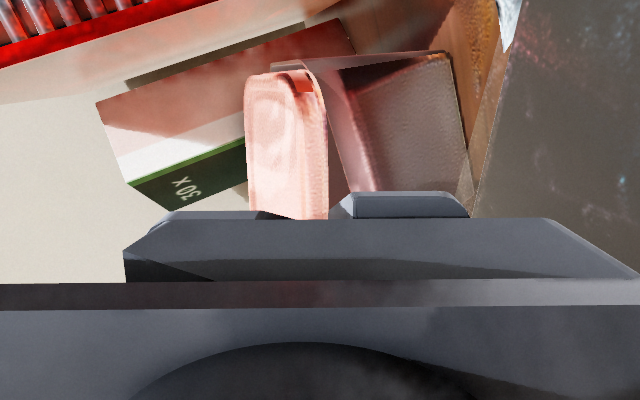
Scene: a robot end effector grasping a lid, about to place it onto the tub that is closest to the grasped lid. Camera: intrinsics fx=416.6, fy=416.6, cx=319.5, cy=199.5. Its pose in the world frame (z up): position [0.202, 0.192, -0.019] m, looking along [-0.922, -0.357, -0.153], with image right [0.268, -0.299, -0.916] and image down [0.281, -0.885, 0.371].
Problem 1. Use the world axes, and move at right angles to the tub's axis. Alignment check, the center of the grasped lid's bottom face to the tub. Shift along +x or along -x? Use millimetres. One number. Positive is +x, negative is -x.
-8

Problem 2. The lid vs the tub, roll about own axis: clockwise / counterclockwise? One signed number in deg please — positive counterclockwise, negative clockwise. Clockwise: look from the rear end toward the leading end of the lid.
1

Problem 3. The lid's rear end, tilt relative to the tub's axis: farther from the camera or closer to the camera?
closer

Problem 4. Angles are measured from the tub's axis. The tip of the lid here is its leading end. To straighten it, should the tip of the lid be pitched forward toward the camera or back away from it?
The tip should be pitched forward toward the camera.

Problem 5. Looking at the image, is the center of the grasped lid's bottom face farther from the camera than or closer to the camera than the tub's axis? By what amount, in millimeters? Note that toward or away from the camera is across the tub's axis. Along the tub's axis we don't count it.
Hard to tell from this view: somewhere between 9 mm closer and 2 mm farther. I'd look again from closer, or from another side.

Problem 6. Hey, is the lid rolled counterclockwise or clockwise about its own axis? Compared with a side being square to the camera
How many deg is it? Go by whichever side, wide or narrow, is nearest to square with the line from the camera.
clockwise, 15 degrees

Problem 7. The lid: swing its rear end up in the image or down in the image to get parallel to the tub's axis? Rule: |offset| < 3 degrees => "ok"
down

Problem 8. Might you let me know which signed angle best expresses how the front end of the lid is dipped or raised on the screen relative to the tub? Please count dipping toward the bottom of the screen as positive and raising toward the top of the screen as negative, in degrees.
+16°

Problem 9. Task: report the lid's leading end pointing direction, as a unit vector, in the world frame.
[-0.08, -0.30, -0.95]

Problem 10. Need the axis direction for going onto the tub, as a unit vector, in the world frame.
[0.00, 0.00, -1.00]

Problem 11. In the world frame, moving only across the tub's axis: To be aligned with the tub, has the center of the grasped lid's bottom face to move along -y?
no
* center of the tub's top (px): (315, 161)
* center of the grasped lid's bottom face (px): (286, 189)
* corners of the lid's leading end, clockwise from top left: (257, 74), (327, 67), (329, 355), (266, 251)
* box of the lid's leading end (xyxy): [257, 67, 329, 355]
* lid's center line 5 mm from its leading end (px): (276, 190)
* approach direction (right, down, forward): [0.92, -0.37, 0.15]
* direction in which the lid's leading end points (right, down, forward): [0.94, -0.10, 0.32]
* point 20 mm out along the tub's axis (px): (277, 176)
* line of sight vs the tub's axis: 80 degrees
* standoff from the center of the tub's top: 19 mm
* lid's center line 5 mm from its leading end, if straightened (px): (276, 193)
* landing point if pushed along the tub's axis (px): (323, 175)
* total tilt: 18 degrees
